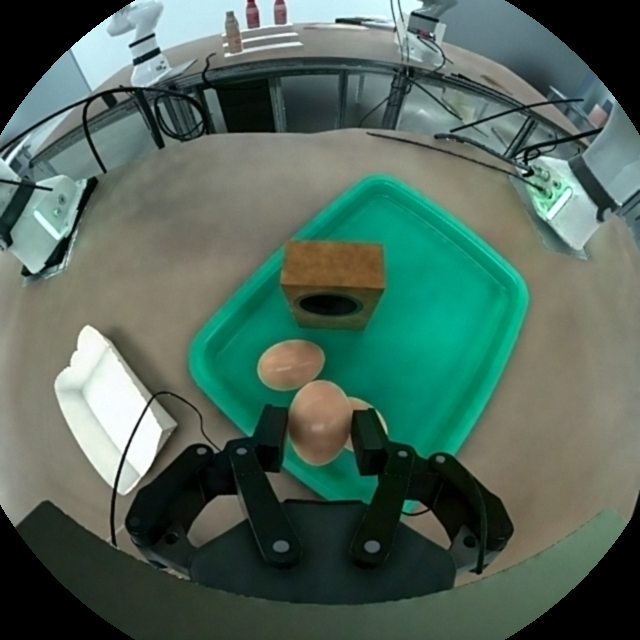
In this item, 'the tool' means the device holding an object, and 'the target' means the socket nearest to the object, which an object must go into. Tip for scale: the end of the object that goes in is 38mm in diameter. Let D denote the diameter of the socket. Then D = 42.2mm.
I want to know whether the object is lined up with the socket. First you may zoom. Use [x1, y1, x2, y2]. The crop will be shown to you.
[200, 250, 460, 510]
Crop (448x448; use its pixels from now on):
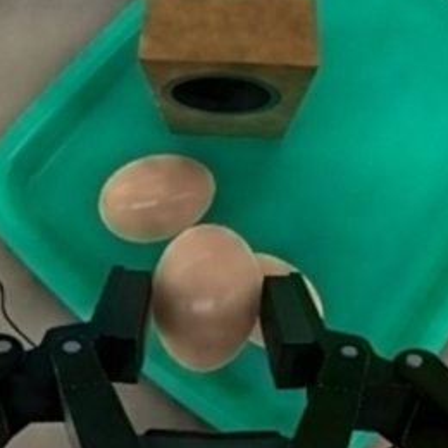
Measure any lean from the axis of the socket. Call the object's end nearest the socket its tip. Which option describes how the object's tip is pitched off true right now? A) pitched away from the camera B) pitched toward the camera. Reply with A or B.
B
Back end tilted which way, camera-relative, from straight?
Away from the camera.
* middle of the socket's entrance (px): (221, 96)
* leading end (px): (212, 224)
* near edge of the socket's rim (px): (222, 77)
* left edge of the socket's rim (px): (171, 94)
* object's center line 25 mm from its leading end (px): (207, 287)
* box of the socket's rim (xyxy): [171, 77, 270, 112]
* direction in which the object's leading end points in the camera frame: [0.08, -0.98, 0.18]
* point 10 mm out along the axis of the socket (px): (219, 119)
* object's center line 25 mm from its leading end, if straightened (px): (208, 288)
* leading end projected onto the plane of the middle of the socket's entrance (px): (219, 94)
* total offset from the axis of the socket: 2.9 mm
